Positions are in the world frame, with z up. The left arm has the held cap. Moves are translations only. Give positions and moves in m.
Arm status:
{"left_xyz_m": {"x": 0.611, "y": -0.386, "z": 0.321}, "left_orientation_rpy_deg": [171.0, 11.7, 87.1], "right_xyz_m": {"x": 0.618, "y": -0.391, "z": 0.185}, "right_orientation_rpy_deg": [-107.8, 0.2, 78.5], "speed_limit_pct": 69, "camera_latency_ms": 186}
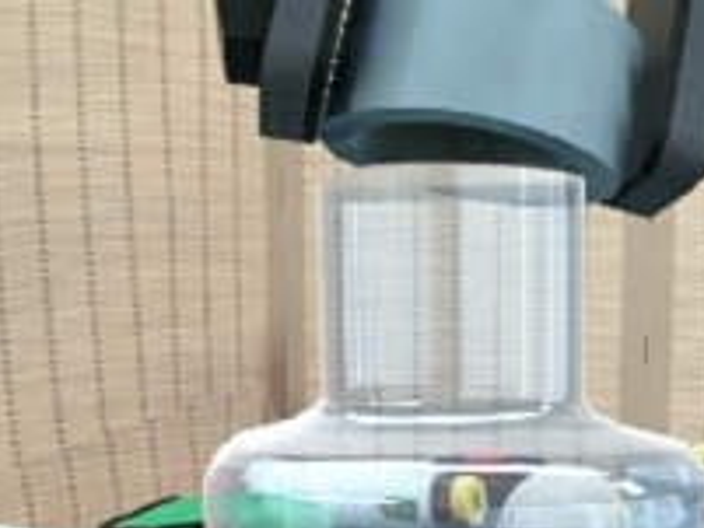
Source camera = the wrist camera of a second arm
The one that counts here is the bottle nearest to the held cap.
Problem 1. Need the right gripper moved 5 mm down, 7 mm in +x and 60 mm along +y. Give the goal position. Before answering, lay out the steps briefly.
Now at {"x": 0.618, "y": -0.391, "z": 0.185}
Move by {"x": 0.007, "y": 0.060, "z": -0.005}
x: 0.618 + 0.007 = 0.625
y: -0.391 + 0.060 = -0.331
z: 0.185 - 0.005 = 0.180
Final answer: {"x": 0.625, "y": -0.331, "z": 0.180}
